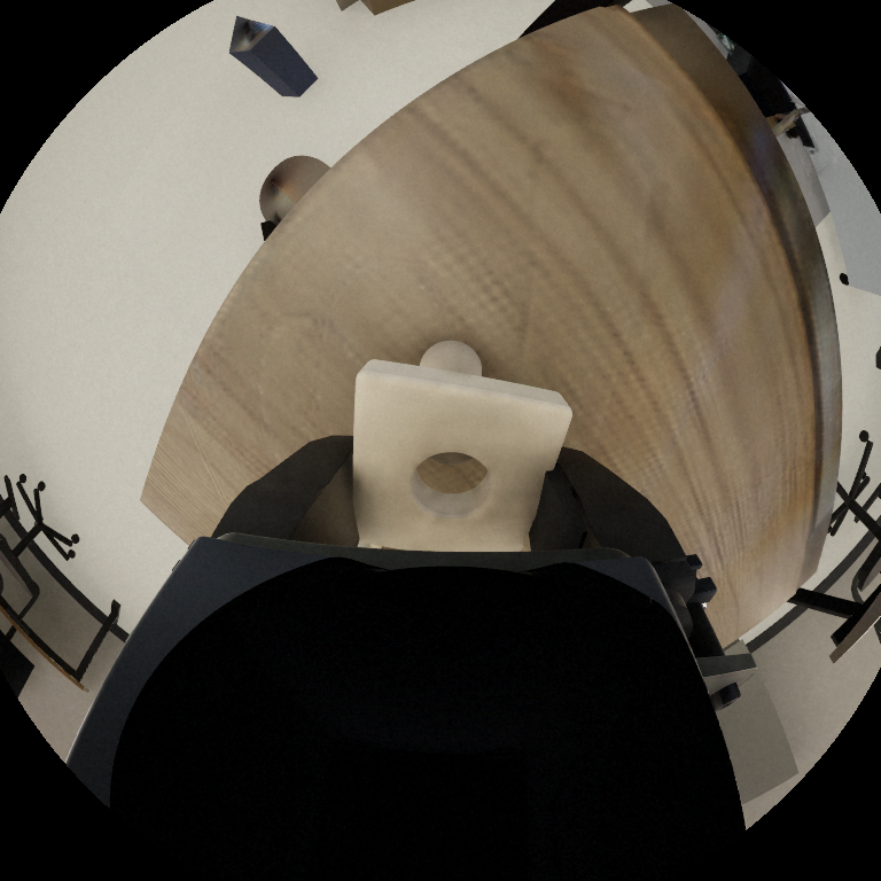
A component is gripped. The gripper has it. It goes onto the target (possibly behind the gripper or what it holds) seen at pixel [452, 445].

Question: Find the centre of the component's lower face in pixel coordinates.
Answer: (450, 462)

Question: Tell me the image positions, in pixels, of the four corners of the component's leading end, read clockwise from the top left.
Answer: (367, 357), (563, 389), (511, 539), (361, 518)

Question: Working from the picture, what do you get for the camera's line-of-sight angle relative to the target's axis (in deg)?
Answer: 29

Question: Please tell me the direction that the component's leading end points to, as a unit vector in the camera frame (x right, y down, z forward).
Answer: [0.05, -0.48, 0.87]

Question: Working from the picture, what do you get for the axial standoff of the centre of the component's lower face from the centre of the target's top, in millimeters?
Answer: 0.8

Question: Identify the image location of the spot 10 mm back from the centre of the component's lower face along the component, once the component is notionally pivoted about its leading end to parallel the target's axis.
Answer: (450, 486)

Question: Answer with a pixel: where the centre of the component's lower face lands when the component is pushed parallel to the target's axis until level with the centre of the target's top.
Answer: (450, 460)

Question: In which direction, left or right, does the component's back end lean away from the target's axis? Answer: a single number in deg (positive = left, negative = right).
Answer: +2

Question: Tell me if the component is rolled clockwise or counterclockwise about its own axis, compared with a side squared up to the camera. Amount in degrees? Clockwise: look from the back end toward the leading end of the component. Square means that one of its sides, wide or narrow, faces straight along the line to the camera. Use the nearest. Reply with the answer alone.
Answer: 7 deg clockwise

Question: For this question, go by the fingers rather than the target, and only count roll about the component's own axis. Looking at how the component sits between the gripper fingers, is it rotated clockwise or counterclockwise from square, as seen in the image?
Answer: Clockwise

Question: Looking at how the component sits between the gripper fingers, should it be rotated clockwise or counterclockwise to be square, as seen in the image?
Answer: Counterclockwise

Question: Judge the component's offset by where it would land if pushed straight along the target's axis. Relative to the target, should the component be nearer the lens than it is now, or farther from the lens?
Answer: Nearer

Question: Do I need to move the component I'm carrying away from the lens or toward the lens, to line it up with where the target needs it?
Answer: I need to move it toward the lens.
